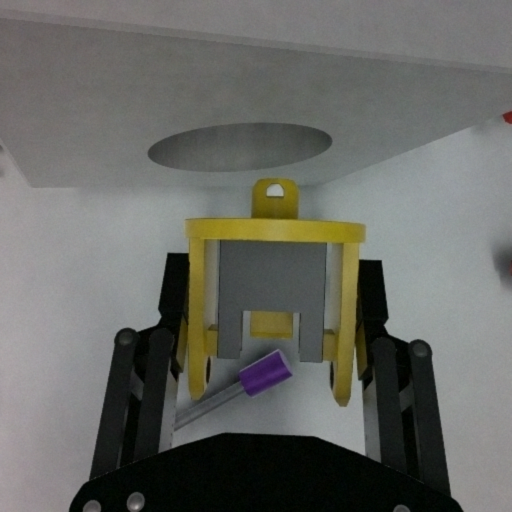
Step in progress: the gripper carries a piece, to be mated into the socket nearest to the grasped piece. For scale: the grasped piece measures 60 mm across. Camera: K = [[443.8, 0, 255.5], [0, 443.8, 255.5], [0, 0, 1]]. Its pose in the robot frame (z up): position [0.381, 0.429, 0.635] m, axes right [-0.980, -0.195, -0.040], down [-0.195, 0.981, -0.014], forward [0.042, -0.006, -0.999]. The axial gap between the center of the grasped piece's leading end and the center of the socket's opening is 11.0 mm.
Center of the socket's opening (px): [240, 152]
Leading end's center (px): [275, 180]
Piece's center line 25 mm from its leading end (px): [273, 255]
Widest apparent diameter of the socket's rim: 185 px
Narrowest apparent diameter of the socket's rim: 48 px
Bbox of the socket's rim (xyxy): [148, 122, 332, 172]
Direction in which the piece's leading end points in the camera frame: [0.03, -1.00, -0.04]
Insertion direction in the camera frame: [-0.08, -1.00, 0.02]
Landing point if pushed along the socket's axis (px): [273, 148]
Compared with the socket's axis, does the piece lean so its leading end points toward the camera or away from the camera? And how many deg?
3 deg toward
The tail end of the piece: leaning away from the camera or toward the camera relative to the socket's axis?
Away
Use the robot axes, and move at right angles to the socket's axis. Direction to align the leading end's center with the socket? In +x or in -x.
+x
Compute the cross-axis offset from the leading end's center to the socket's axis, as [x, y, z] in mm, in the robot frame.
[10.7, 3.0, -1.7]
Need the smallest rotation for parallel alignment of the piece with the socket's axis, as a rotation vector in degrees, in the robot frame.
[3, 1, 6]
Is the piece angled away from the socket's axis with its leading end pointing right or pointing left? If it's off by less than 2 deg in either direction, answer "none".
Right
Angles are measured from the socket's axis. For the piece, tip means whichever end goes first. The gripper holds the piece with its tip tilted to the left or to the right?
The tip is tilted to the right.
